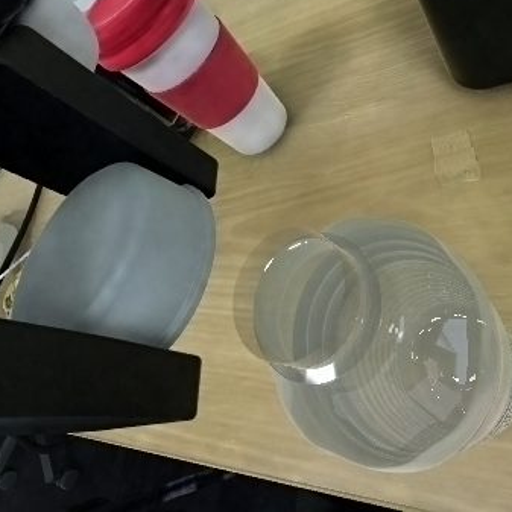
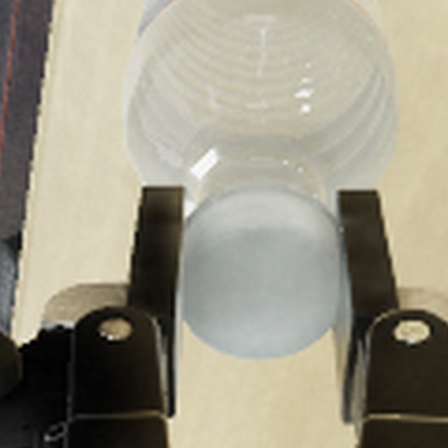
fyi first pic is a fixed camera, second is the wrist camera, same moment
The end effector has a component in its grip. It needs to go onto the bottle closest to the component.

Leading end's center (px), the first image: (147, 270)
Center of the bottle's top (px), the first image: (303, 297)
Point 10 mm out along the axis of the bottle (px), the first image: (277, 286)
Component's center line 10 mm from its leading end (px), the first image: (88, 251)
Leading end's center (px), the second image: (260, 257)
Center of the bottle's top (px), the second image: (259, 212)
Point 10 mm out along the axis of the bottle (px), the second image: (259, 240)
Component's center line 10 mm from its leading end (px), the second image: (260, 289)
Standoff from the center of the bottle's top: 31 mm
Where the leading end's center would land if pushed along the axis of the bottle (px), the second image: (261, 164)
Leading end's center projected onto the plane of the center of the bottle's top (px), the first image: (259, 307)
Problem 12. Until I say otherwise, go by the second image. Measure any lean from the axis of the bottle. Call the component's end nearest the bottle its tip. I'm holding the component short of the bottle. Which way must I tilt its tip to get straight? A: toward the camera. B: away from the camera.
A
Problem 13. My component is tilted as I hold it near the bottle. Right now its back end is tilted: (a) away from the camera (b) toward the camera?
b
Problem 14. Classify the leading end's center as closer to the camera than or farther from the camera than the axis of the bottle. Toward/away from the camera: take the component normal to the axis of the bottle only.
Closer
